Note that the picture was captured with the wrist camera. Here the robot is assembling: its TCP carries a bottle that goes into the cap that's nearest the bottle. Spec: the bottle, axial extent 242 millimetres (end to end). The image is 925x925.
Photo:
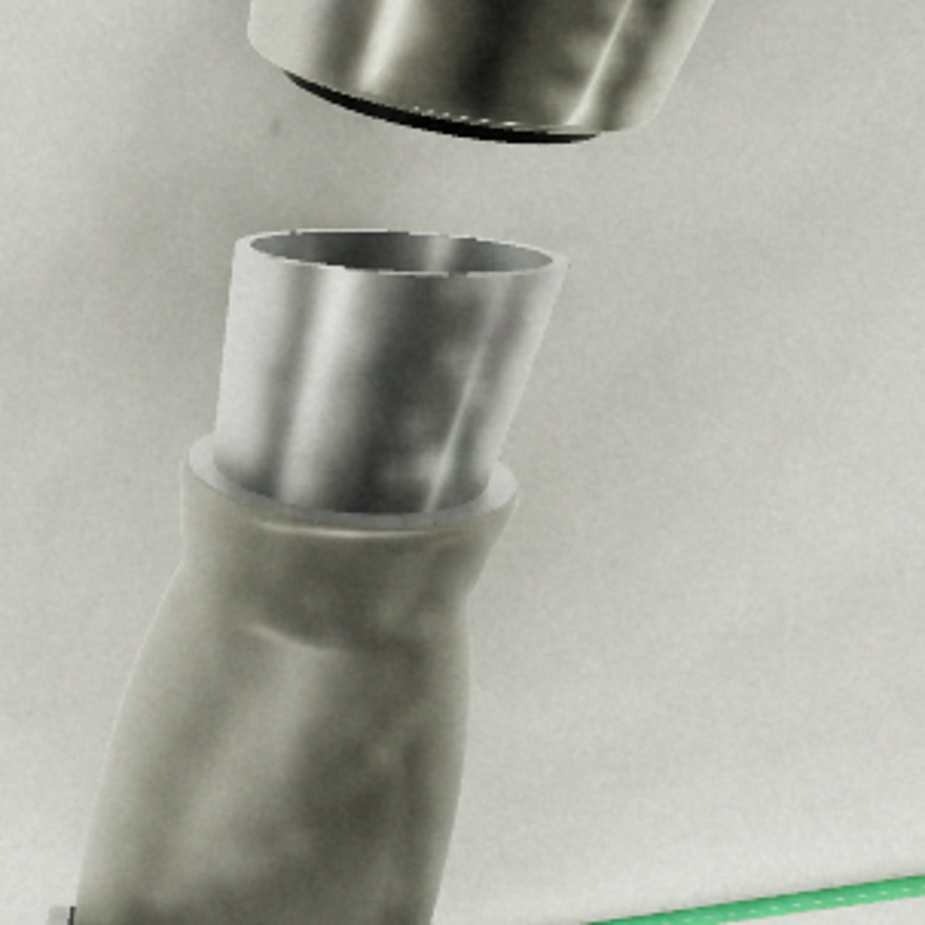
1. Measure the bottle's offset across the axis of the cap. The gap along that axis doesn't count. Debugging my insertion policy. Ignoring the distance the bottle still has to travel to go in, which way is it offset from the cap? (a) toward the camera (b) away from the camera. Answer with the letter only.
a

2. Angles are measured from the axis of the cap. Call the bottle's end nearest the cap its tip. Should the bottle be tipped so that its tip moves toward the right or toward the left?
Its tip should move toward the right.

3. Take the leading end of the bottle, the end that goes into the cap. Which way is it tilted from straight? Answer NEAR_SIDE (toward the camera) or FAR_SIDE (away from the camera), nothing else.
FAR_SIDE

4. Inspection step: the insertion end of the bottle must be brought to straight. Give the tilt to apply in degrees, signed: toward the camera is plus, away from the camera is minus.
9°
